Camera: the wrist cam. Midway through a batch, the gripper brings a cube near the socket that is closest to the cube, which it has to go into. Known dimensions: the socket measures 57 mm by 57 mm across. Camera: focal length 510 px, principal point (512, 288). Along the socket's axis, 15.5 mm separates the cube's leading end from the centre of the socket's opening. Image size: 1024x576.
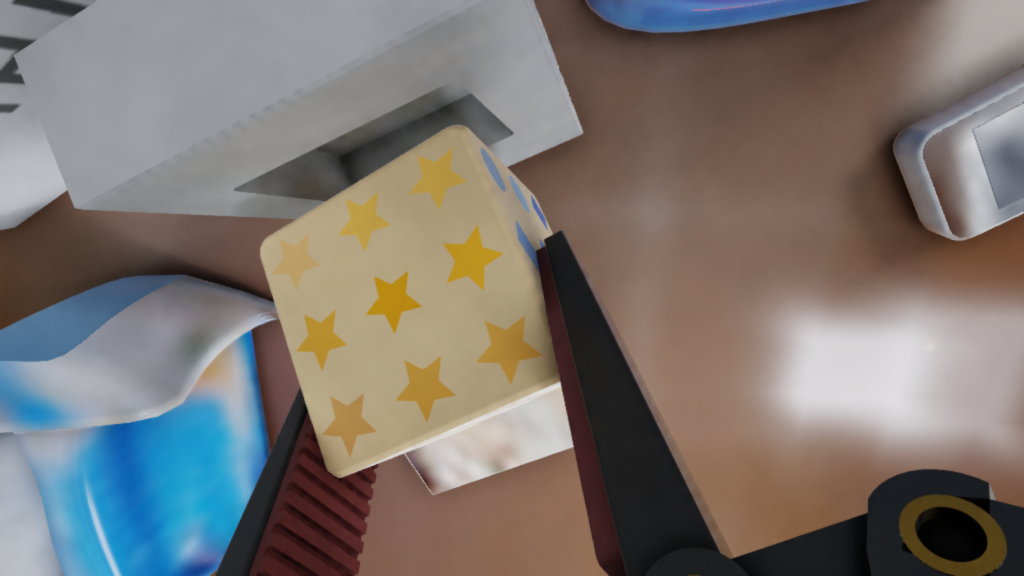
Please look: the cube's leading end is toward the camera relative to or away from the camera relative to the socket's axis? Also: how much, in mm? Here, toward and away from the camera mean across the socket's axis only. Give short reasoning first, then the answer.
Leading end at (413, 214), socket at (394, 157)
Gap along the axis ≈ 15.5 mm
Pushed straight in, it lands at (393, 159)
Its miss has a component of 1.1 px away from the camera
Scale that way ≈ 1.11 px/mm
Offset = 1.1 / 1.11 = 1.0 mm
Answer: Away, 1.0 mm
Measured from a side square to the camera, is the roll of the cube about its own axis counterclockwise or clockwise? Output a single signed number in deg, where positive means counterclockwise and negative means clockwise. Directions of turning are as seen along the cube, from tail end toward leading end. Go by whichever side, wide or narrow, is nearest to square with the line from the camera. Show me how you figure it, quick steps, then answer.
Across its leading end, its midline runs from (331, 261) to (504, 162)
Square to the camera, that would run from (311, 251) to (510, 178)
So it's rolled about 22° counterclockwise
Answer: 22
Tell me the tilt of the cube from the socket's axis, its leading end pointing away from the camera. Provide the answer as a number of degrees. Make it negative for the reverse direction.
15
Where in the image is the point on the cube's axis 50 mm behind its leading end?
(483, 390)
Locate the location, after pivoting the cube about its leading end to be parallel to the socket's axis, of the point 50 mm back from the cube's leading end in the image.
(480, 388)
